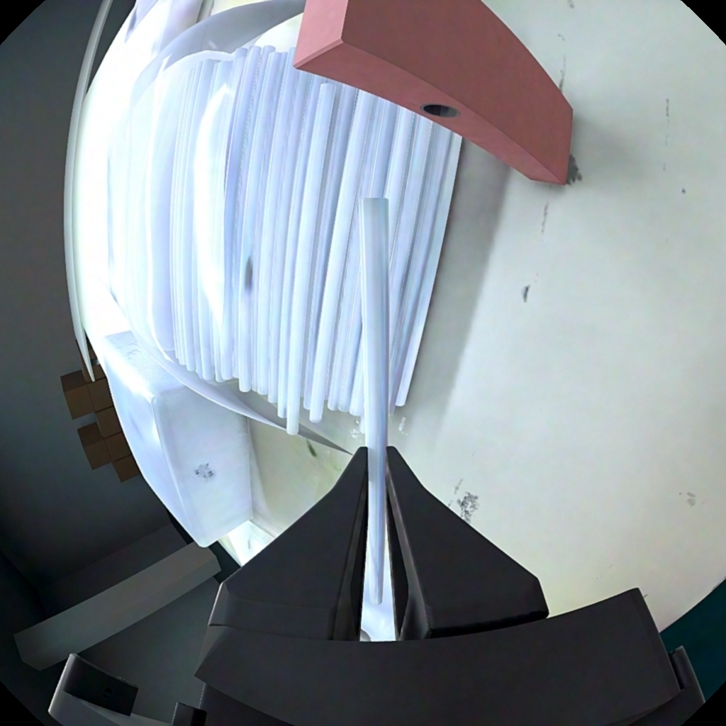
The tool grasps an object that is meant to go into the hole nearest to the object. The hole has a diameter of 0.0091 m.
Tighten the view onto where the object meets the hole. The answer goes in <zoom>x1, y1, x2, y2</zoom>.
<zoom>220, 70, 490, 340</zoom>
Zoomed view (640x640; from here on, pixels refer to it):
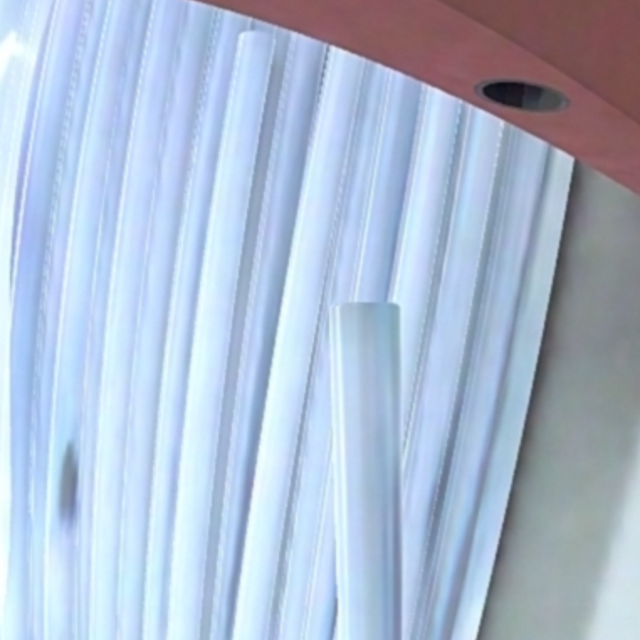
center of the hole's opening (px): (522, 96)
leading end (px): (365, 304)
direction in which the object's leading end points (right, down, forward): [-0.03, -0.90, -0.43]
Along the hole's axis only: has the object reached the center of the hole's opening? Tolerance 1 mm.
no
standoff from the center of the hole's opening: 28 mm
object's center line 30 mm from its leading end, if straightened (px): (332, 562)
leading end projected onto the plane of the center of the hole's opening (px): (396, 72)
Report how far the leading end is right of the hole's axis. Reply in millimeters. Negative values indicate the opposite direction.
-14
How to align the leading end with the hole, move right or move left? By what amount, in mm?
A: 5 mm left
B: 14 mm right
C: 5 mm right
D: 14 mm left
B
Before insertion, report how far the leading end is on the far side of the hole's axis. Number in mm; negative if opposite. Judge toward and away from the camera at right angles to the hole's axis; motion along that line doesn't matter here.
-2
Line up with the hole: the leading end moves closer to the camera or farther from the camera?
farther
